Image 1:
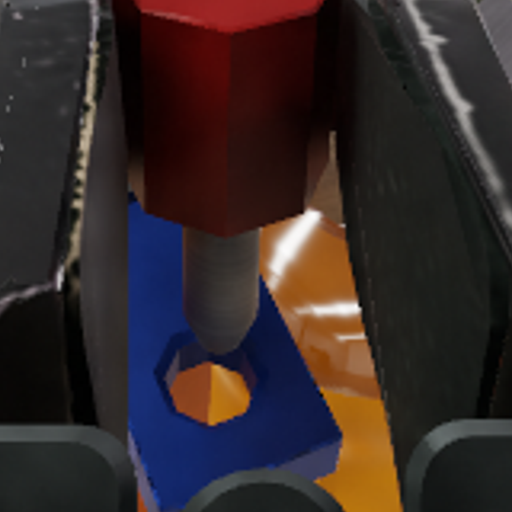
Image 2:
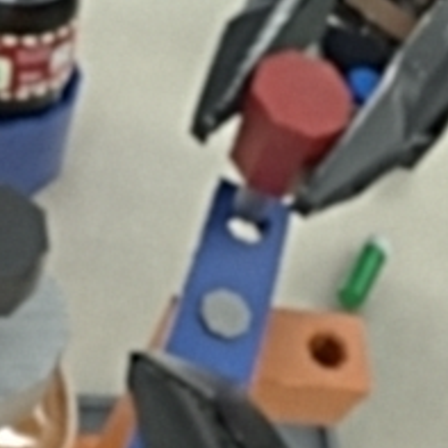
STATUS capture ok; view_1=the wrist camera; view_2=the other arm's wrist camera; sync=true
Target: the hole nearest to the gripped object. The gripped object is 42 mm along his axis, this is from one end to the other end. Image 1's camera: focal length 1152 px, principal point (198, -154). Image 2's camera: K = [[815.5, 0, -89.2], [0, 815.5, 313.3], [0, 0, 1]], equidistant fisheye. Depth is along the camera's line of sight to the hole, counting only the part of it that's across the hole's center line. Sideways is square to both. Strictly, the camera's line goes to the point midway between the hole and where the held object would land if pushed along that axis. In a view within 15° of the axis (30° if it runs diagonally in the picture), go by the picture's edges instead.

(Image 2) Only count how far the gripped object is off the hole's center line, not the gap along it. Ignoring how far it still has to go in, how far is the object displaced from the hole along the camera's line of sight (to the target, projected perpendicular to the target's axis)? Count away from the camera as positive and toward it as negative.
-1.9 mm

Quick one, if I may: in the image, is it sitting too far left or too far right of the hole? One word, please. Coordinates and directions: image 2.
left

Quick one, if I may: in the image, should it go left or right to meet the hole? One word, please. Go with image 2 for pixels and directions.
right

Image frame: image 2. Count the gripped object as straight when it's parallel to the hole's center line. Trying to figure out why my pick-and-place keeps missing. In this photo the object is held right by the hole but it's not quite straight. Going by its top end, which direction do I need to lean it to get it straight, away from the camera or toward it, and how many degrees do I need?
Away from the camera, 9.3°

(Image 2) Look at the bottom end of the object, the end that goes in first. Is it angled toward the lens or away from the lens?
away

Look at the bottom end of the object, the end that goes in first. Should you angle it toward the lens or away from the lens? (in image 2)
toward
